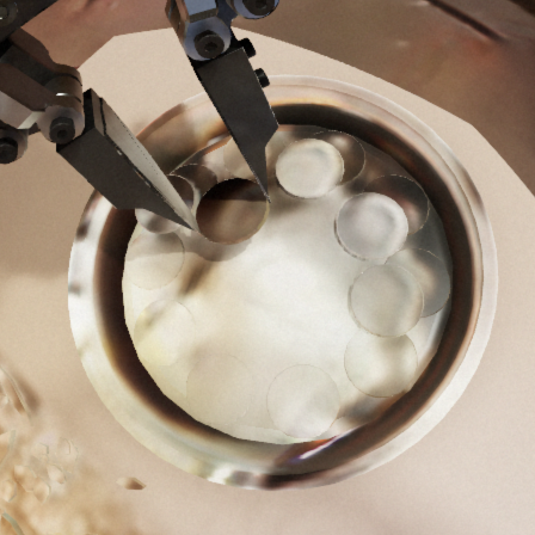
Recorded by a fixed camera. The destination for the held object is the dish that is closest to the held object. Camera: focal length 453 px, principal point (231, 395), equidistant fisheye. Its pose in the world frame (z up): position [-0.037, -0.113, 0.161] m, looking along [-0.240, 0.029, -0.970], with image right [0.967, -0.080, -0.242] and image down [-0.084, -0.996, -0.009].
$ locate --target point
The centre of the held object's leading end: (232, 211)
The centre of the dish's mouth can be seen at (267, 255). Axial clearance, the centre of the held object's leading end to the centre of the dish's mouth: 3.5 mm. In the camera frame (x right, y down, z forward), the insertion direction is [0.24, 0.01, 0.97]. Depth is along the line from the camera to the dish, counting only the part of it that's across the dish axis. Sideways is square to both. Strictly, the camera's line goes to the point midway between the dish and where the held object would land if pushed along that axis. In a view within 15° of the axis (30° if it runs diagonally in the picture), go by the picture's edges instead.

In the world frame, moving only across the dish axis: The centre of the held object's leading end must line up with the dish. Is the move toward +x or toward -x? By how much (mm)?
+x, 9 mm
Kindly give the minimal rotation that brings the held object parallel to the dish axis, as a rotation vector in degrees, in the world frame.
[7, 5, 0]
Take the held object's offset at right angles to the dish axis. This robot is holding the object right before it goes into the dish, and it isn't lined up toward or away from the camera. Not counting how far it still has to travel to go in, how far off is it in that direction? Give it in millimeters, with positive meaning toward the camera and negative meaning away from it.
-18 mm
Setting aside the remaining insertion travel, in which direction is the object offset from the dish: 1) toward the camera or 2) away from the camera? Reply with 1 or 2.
2
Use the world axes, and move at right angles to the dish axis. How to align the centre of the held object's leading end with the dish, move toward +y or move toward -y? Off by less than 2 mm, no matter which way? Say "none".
-y
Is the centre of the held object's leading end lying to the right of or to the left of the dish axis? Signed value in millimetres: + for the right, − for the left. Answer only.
-3
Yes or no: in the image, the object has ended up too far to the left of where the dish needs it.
Yes
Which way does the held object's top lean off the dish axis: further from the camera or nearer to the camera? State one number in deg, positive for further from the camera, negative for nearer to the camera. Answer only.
8
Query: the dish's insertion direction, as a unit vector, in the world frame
[0.00, 0.00, -1.00]
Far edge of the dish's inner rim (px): (179, 114)
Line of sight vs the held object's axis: 36°
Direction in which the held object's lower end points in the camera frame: [0.33, 0.12, 0.94]
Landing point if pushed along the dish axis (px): (235, 215)
